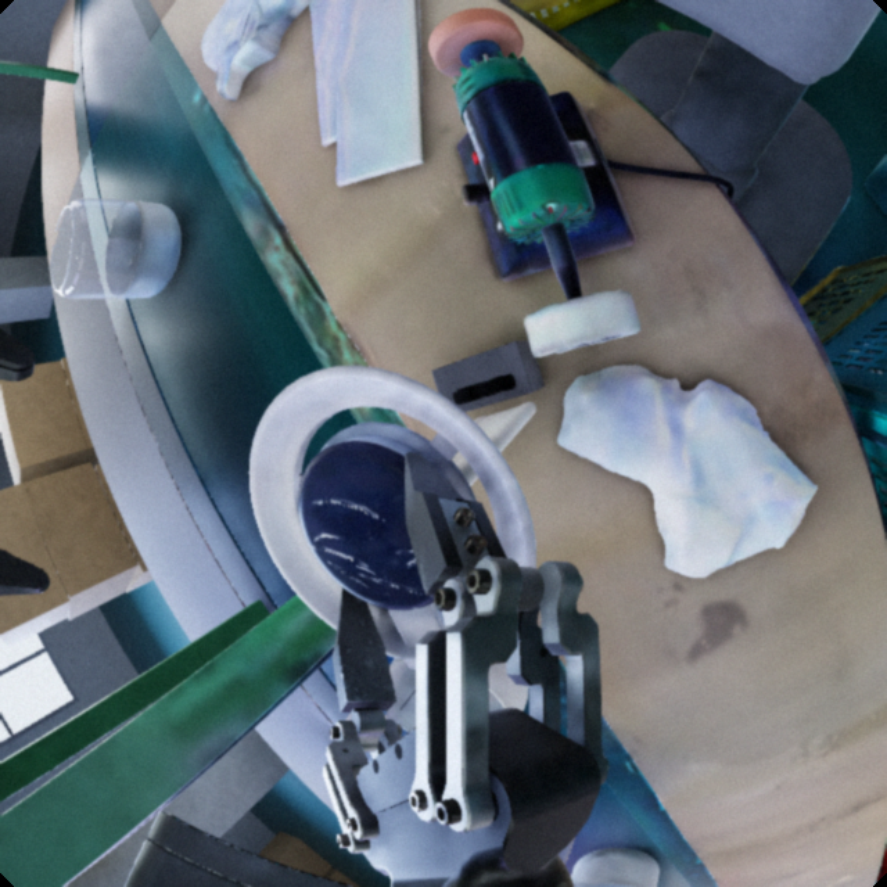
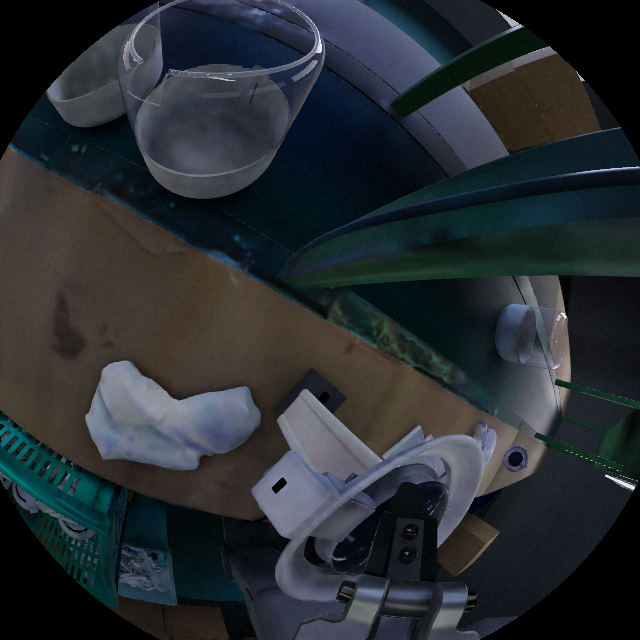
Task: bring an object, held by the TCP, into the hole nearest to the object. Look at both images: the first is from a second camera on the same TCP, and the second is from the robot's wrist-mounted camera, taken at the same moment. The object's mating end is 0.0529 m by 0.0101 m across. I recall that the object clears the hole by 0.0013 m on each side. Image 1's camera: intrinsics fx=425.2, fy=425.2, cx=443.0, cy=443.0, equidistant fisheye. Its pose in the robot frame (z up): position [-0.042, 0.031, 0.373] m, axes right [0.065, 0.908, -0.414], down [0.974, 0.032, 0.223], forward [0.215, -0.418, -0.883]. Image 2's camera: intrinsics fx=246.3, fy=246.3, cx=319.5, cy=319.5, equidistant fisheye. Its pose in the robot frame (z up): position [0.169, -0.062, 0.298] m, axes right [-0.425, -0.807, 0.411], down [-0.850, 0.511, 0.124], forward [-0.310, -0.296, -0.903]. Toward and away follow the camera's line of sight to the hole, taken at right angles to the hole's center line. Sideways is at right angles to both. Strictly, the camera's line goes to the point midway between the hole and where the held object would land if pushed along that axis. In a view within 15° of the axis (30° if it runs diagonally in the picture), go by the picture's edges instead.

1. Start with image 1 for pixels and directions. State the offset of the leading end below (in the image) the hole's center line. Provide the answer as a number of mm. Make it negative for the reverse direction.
+26.2
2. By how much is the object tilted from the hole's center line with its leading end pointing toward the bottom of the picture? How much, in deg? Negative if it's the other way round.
-4.2
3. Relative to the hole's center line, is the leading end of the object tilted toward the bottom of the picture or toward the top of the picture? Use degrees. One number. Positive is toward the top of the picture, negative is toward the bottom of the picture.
+4.2
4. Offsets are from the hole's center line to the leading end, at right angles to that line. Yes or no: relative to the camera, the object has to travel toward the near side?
No
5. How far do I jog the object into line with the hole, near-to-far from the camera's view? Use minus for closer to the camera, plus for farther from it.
+8.3 mm
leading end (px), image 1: (505, 415)
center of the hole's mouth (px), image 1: (483, 389)
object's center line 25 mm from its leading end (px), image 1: (496, 423)
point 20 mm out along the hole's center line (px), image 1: (474, 392)
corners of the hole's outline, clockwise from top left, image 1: (451, 391), (512, 372), (517, 387), (455, 406)
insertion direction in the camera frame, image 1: [0.41, -0.22, 0.88]
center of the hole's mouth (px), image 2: (313, 410)
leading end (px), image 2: (293, 406)
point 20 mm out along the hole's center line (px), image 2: (319, 417)
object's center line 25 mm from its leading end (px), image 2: (299, 415)
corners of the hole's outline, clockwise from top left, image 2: (324, 390), (331, 396), (301, 428), (294, 423)
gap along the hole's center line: 1.3 mm
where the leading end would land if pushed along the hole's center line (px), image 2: (292, 406)
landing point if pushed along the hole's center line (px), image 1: (505, 415)
